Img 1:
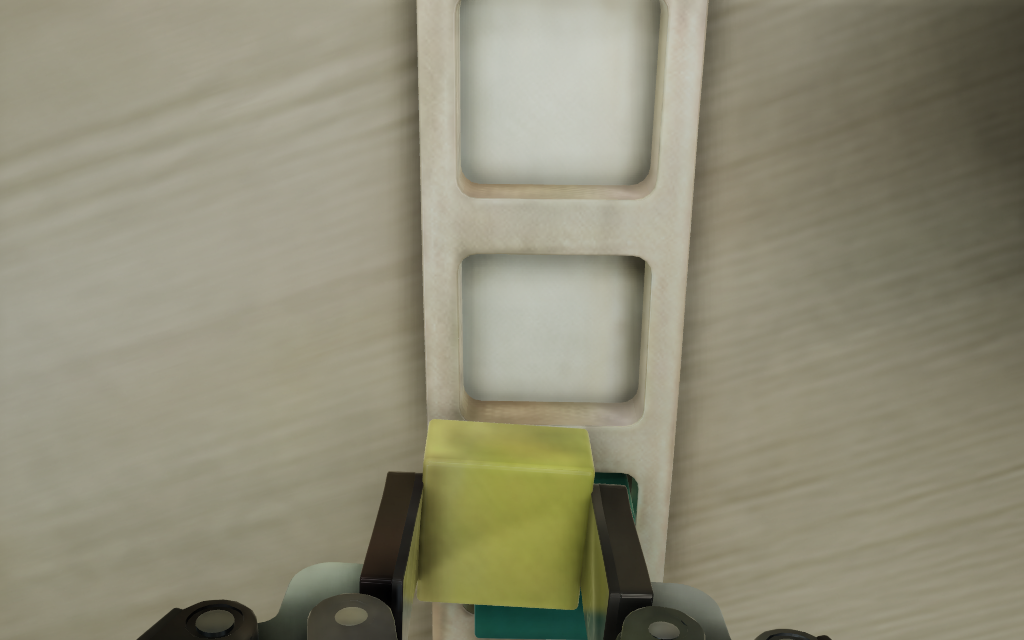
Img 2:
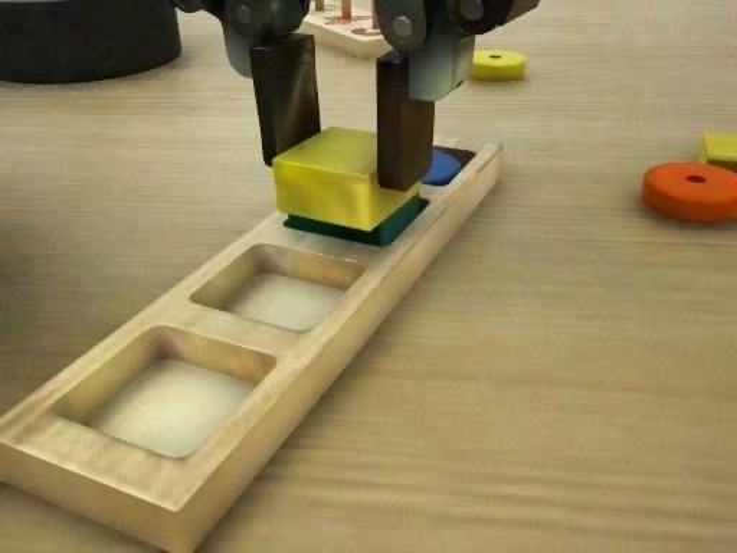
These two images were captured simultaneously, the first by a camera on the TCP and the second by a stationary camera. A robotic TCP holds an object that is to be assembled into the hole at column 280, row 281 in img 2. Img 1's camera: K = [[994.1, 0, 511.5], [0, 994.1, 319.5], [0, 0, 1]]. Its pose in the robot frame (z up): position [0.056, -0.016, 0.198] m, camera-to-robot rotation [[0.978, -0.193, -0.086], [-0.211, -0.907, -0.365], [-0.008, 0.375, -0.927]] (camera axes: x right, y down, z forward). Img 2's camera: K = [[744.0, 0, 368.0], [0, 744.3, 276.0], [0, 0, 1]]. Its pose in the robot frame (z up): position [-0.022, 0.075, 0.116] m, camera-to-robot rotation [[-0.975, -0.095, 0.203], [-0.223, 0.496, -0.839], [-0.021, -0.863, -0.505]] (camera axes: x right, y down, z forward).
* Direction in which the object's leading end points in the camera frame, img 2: [0.04, 0.87, 0.49]
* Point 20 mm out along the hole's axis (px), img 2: [274, 219]
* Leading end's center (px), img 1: [503, 491]
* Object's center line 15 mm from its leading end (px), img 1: [503, 533]
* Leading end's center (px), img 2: [350, 201]
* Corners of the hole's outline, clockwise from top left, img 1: [456, 253], [654, 256], [642, 427], [458, 425]
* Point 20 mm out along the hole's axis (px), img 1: [556, 385]

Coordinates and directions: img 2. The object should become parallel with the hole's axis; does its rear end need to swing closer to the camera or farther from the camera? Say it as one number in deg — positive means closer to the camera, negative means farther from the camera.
+1

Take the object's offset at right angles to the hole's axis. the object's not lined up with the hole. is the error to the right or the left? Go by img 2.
to the right
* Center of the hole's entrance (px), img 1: [553, 343]
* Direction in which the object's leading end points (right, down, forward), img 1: [-0.01, -0.38, 0.93]
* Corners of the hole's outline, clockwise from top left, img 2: [182, 300], [259, 240], [372, 264], [307, 333]

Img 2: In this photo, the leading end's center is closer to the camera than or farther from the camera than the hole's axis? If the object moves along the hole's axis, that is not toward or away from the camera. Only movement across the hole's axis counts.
Farther

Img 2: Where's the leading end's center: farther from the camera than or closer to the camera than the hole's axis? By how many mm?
Farther, 17.3 mm
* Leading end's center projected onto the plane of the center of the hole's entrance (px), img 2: [352, 249]

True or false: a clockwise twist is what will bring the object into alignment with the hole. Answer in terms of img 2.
False
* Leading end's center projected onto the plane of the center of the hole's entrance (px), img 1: [504, 451]
